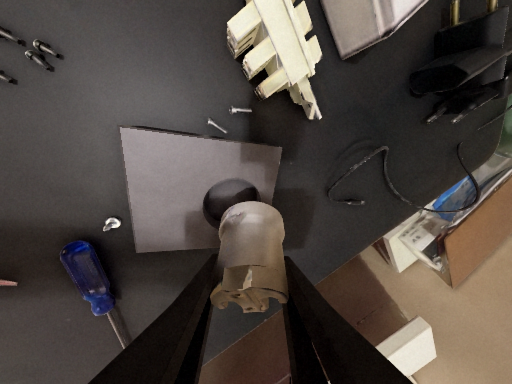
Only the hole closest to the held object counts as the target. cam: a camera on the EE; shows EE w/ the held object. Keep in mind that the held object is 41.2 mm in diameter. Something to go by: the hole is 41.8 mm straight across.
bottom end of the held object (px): (252, 223)
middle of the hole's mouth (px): (233, 206)
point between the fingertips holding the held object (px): (250, 262)
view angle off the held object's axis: 50°
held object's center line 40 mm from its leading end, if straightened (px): (274, 274)
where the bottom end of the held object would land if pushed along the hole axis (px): (247, 213)
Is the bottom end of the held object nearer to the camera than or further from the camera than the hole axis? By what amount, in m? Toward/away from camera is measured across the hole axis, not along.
further, 0.0099 m
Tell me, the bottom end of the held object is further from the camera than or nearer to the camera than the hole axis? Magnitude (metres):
further, 0.0099 m
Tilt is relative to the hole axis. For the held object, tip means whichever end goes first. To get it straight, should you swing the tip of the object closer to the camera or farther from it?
farther
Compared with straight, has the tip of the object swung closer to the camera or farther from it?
closer
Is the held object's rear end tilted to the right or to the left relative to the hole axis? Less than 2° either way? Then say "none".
left
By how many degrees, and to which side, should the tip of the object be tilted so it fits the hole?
18° to the left
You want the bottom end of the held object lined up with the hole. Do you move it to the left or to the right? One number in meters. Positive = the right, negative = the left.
-0.0080
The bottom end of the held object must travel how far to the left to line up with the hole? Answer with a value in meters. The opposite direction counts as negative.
0.0080
